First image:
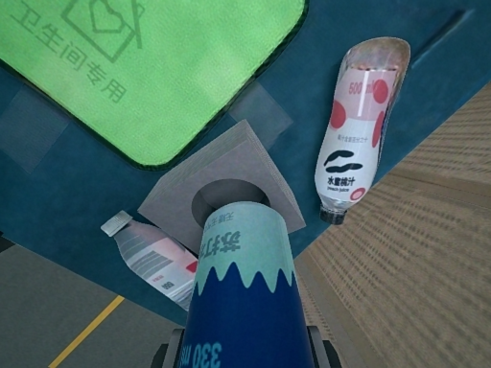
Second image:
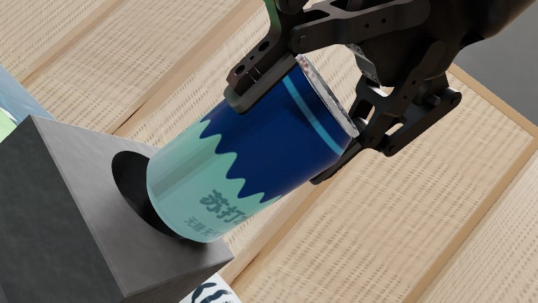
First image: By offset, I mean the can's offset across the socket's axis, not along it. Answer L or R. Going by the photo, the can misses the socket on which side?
R
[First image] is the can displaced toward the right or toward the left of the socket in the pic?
toward the right
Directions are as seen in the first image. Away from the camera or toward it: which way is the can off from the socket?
away
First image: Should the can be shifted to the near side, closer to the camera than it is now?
Yes
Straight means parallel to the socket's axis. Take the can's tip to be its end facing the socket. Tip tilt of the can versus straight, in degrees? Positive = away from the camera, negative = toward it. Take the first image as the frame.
-9°
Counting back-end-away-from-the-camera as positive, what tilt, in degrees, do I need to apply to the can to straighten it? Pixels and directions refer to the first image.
-9 degrees
